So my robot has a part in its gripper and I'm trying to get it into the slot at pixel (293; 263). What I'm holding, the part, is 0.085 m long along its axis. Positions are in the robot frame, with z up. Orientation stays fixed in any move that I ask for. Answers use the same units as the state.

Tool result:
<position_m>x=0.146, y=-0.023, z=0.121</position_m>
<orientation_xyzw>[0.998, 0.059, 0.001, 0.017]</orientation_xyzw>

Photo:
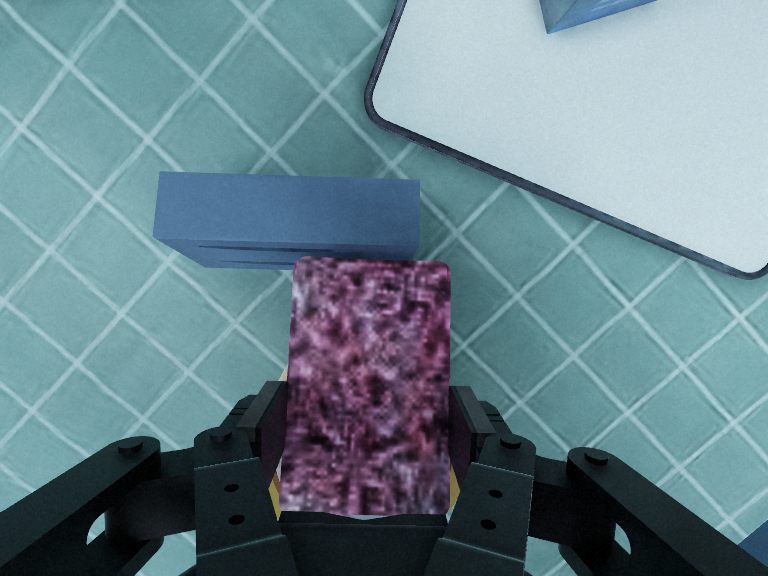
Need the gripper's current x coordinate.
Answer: 0.146 m

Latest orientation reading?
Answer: [0.998, 0.059, 0.001, 0.017]

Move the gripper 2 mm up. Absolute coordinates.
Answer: x=0.146, y=-0.023, z=0.123
